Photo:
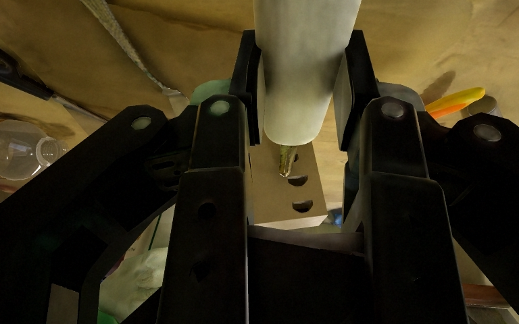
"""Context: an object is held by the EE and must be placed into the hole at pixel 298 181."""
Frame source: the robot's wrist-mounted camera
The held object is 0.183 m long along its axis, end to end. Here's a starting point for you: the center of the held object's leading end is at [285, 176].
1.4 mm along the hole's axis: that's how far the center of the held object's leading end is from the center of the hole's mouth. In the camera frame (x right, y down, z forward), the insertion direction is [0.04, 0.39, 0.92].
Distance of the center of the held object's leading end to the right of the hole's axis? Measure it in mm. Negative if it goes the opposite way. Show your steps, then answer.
Leading end at [285, 176], hole at [298, 181]
Gap along the axis ≈ 1.4 mm
Pushed straight in, it lands at [285, 176]
Its miss has a component of 13.6 px to the left
Scale that way ≈ 1.32 px/mm
Offset = 13.6 / 1.32 = 10.3 mm
So: -10.3
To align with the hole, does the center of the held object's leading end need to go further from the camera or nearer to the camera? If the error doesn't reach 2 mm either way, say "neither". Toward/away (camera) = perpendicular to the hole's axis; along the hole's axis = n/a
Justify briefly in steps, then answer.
Leading end at [285, 176], hole at [298, 181]
Gap along the axis ≈ 1.4 mm
Pushed straight in, it lands at [285, 176]
Its miss has a component of 1.4 px further from the camera
Scale that way ≈ 1.23 px/mm
Offset = 1.4 / 1.23 = 1.1 mm
So: neither
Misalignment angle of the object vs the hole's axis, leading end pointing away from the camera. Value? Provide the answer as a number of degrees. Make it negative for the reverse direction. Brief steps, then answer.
If it were straight, the object would be seen about 20° from end-on
It's seen about 20° from end-on
Its tail end leans 20 - 20 = 0°
So: 0
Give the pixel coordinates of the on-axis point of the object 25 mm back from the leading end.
[286, 163]
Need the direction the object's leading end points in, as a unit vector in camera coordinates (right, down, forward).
[0.04, 0.39, 0.92]
